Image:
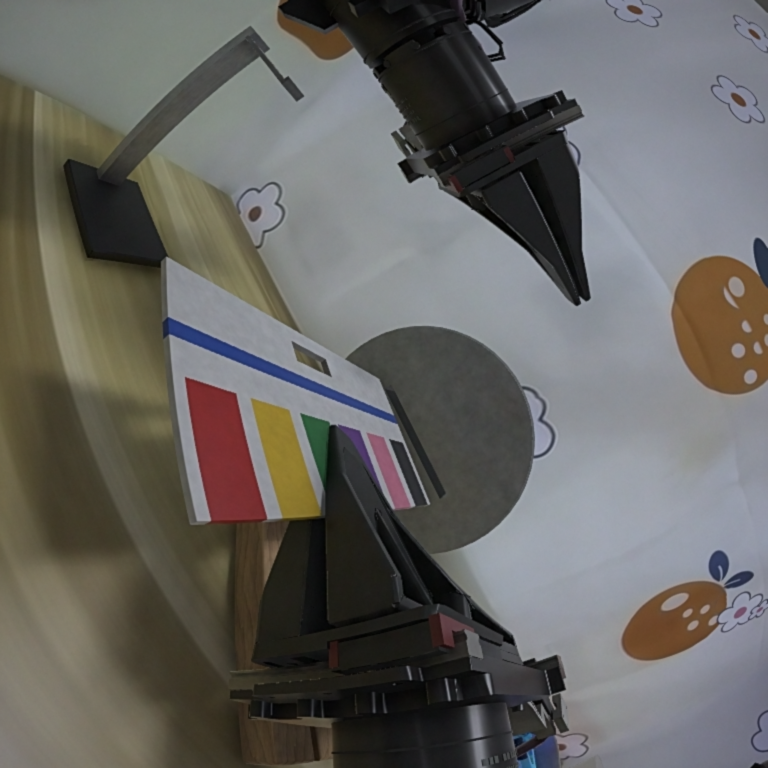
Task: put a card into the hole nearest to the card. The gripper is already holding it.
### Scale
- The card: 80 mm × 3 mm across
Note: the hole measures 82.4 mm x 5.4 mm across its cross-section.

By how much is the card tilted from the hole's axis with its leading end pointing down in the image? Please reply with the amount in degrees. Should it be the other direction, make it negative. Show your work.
Leading end at (401, 439)
50 mm back along its center line: (359, 427)
If it were straight, that would be at (368, 443)
The difference has a component of 16.3 px up in the image
At about 2.22 px/mm, that's 16.3 / 2.22 = 7.3 mm
Its rear end leans asin(7.3 / 50) = 8° that way, so its leading end points down in the image
Answer: +8

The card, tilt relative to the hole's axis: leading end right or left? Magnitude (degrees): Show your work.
Leading end at (401, 439)
50 mm back along its center line: (359, 427)
If it were straight, that would be at (368, 443)
The difference has a component of 10.1 px left
At about 2.06 px/mm, that's 10.1 / 2.06 = 4.9 mm
Its rear end leans asin(4.9 / 50) = 6° that way, so its leading end points right
Answer: 6° right

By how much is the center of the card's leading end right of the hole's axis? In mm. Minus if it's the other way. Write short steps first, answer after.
Leading end at (401, 439), hole at (415, 441)
Gap along the axis ≈ 36.6 mm
Pushed straight in, it lands at (417, 437)
Its miss has a component of 2.2 px right
Scale that way ≈ 1.48 px/mm
Offset = 2.2 / 1.48 = 1.5 mm
Answer: +1.5

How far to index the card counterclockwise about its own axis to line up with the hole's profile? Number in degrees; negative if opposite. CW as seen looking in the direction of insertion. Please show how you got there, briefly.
Across its leading end, its midline runs from (377, 380) to (427, 504)
Matched to the hole, that would run from (375, 381) to (429, 504)
So it's rolled about 1° clockwise
Answer: +1

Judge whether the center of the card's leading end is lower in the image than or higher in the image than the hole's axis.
higher

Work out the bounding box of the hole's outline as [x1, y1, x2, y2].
[384, 384, 447, 499]
